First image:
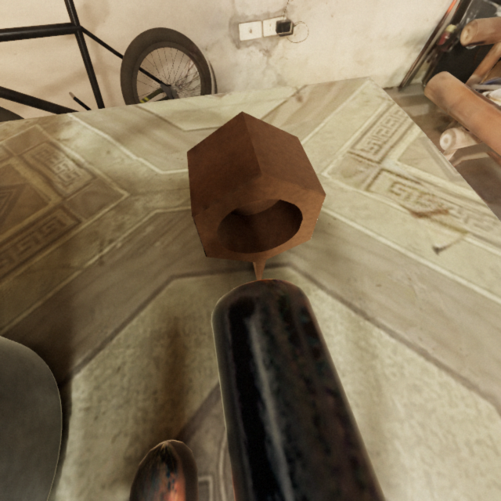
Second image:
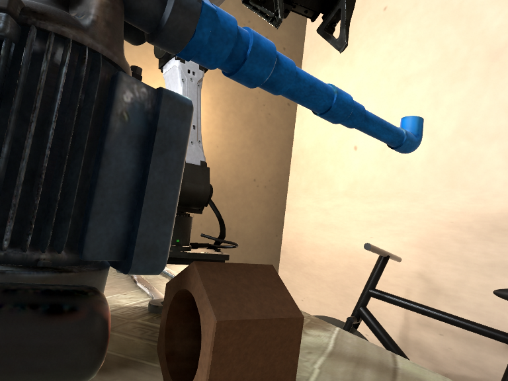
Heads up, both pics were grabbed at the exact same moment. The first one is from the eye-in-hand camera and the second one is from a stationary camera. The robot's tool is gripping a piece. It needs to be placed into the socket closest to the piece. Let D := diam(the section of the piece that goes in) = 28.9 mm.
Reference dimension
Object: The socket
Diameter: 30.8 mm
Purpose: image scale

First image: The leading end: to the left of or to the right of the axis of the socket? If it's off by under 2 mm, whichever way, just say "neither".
left

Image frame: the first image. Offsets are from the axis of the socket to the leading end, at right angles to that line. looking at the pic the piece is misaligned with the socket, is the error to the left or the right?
to the left

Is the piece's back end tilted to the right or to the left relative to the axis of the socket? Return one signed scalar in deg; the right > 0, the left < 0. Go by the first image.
1

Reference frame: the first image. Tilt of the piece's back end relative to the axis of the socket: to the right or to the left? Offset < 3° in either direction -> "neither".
neither

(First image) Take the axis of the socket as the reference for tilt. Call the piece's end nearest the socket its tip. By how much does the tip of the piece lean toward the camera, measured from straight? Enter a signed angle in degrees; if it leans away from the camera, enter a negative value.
-2°

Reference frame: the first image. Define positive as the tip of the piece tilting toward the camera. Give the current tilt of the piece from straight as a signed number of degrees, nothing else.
-2
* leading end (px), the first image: (255, 293)
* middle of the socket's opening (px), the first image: (260, 230)
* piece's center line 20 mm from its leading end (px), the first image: (272, 364)
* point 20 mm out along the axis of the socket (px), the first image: (273, 280)
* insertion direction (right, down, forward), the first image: [-0.19, -0.83, 0.52]
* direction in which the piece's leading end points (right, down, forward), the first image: [-0.20, -0.81, 0.55]
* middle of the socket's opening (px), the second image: (181, 337)
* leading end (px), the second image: (103, 333)
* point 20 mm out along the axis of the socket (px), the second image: (118, 340)
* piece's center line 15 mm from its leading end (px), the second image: (49, 334)
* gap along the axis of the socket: 23.3 mm
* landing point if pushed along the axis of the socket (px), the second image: (174, 329)
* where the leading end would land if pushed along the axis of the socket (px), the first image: (242, 232)

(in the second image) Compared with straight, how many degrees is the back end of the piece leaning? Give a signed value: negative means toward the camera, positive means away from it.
-2°

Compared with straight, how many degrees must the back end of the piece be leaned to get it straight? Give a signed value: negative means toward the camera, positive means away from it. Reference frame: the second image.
+2°
